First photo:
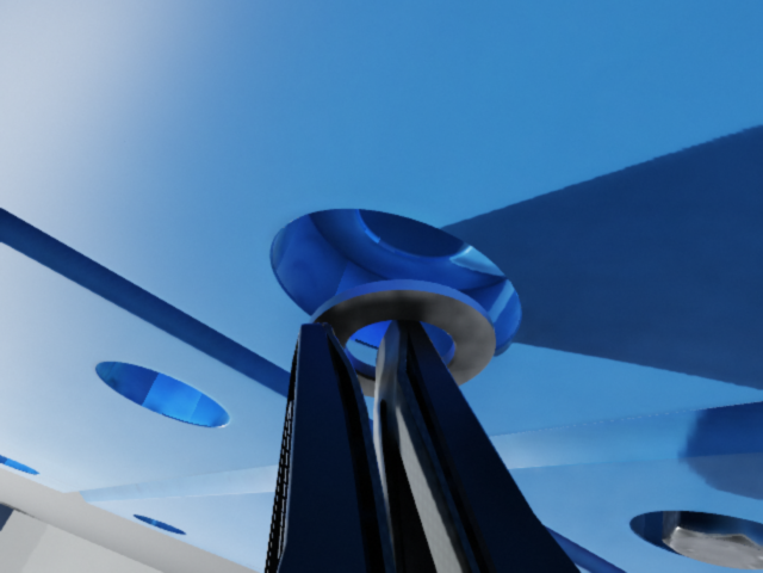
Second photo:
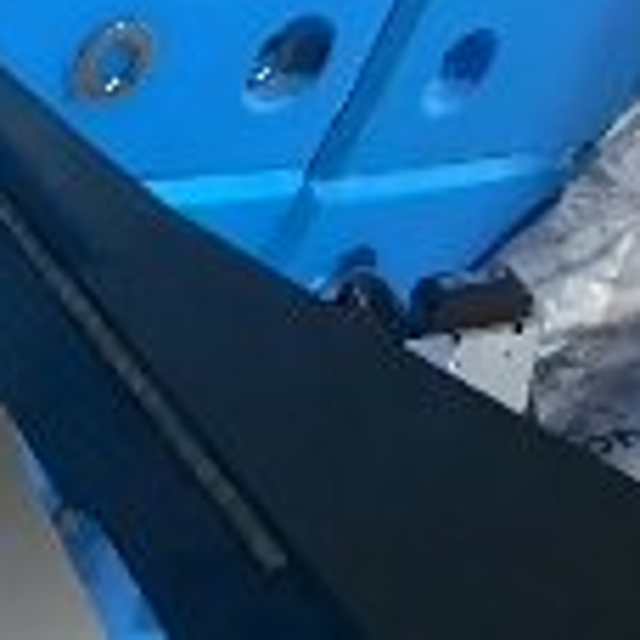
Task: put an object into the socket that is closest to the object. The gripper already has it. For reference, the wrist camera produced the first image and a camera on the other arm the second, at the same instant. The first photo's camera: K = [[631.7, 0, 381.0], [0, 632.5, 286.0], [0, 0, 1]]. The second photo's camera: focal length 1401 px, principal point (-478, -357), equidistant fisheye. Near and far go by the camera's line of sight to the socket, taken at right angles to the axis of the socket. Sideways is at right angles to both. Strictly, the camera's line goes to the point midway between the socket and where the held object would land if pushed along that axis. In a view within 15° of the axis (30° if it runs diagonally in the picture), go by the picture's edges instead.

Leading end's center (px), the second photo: (342, 286)
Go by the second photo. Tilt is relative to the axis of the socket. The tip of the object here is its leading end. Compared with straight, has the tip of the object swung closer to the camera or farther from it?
closer
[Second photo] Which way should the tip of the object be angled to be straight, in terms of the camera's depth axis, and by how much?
Away from the camera, 2°
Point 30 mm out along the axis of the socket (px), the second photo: (380, 326)
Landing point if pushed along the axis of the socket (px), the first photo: (407, 314)
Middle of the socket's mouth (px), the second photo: (341, 281)
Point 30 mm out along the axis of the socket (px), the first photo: (330, 480)
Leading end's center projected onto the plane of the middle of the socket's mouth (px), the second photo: (336, 279)
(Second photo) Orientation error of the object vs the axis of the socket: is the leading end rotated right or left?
Right
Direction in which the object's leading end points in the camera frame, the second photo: [0.02, -0.56, 0.83]
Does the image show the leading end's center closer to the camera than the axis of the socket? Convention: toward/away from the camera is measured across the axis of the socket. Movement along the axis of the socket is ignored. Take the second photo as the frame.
Yes
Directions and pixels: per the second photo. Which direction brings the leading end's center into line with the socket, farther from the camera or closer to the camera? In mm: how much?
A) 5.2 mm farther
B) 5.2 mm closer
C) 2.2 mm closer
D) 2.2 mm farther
A
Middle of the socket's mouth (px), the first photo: (390, 295)
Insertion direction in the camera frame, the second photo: [-0.18, -0.35, 0.92]
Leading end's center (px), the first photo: (399, 339)
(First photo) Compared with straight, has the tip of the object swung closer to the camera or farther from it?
farther
